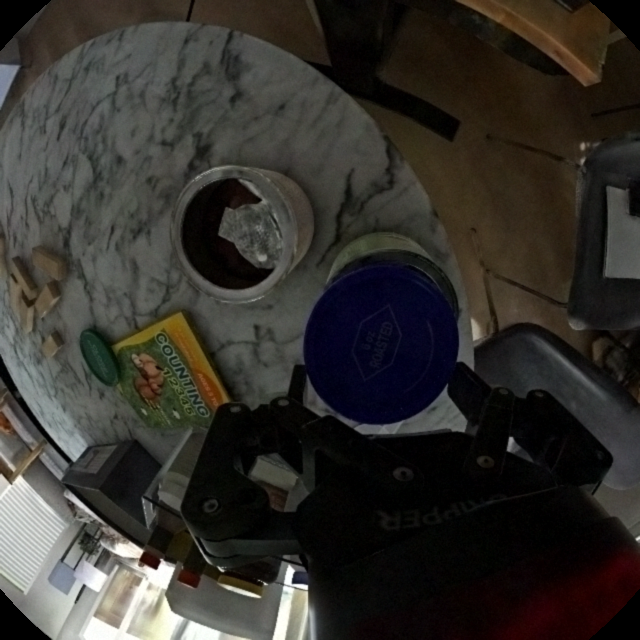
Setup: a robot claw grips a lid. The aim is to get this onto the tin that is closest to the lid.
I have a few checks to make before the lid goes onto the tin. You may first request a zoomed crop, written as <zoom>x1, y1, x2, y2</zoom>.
<zoom>210, 180, 520, 490</zoom>
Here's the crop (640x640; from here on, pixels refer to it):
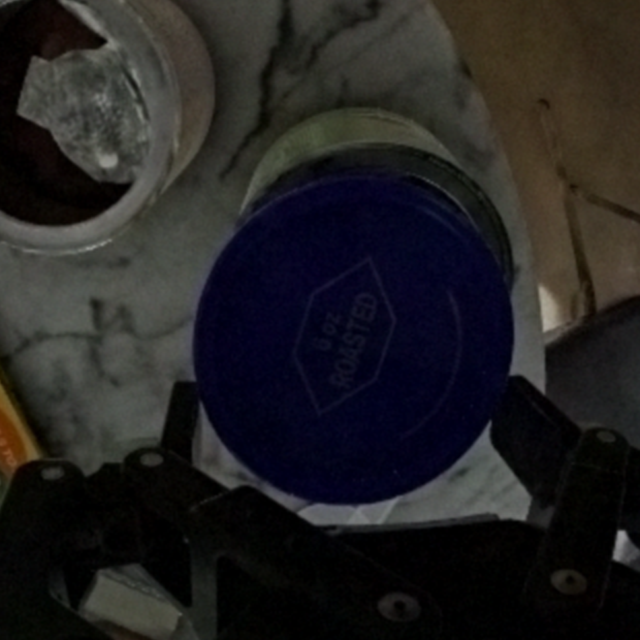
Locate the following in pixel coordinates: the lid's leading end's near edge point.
(321, 181)
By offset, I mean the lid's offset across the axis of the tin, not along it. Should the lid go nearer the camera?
Yes
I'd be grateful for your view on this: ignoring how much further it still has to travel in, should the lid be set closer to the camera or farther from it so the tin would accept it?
closer
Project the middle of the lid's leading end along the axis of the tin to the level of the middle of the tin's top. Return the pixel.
(355, 312)
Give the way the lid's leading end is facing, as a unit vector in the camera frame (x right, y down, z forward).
[-0.04, -0.07, 1.00]
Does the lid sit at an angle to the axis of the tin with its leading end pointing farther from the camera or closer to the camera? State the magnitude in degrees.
19 degrees farther
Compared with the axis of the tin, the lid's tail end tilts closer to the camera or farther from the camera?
closer
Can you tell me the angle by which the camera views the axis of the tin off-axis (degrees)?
26
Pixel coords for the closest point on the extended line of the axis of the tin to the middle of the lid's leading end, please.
(375, 320)
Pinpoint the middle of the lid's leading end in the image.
(358, 344)
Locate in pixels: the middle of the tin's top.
(370, 290)
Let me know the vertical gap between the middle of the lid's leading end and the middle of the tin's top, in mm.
18.0
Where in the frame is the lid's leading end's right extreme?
(504, 316)
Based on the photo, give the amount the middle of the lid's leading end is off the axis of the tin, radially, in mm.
8.2
